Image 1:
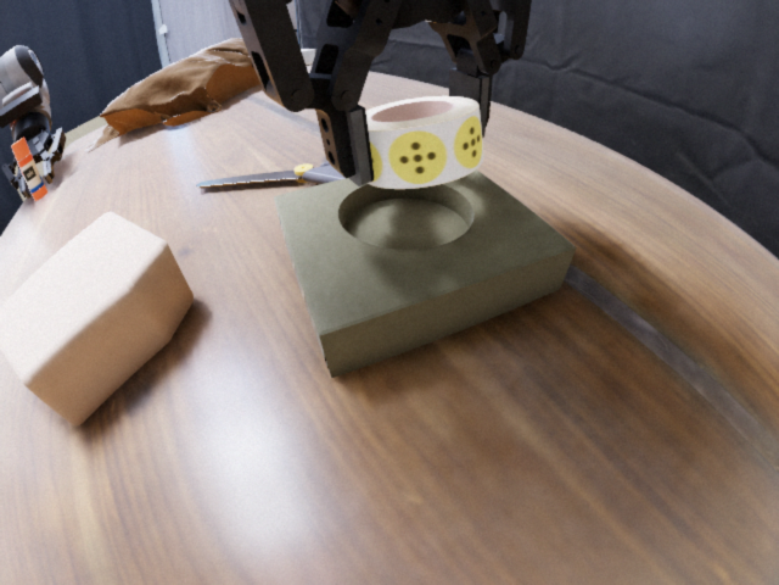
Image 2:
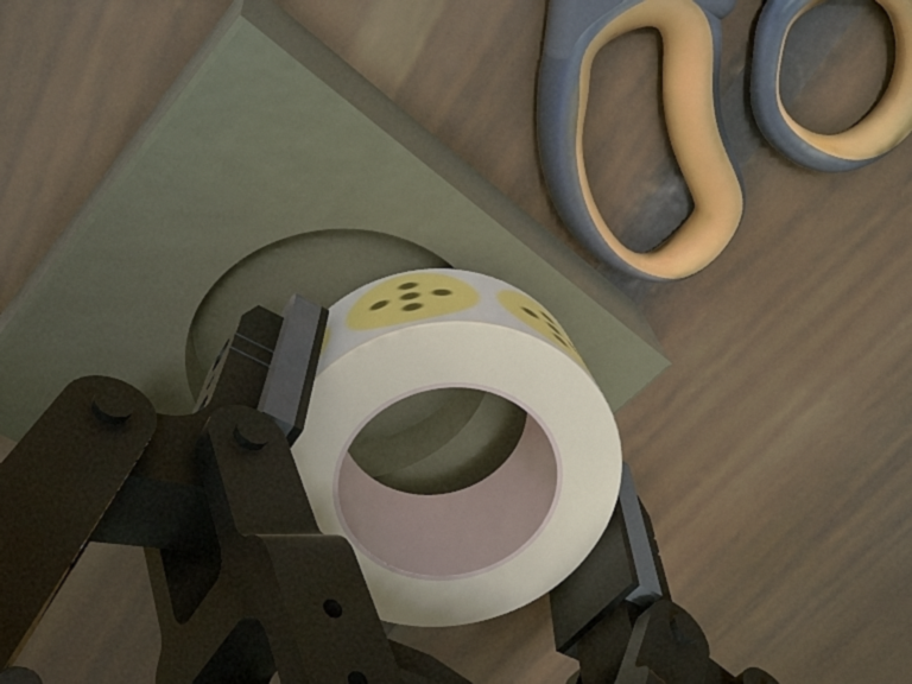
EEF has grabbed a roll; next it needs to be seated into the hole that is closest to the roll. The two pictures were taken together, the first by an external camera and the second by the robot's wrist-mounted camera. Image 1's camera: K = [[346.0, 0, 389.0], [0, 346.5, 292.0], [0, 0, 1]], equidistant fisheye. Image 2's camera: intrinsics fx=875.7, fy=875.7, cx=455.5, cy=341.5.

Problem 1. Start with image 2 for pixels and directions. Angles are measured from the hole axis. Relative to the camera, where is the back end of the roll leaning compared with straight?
Toward the camera

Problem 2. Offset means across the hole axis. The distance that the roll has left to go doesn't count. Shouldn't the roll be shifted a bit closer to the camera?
Yes

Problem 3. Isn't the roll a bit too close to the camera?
No

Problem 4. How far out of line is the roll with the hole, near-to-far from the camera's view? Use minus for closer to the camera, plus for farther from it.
+2.1 mm

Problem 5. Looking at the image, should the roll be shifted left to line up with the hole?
Yes

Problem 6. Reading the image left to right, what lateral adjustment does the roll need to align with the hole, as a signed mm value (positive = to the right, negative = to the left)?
-17.7 mm
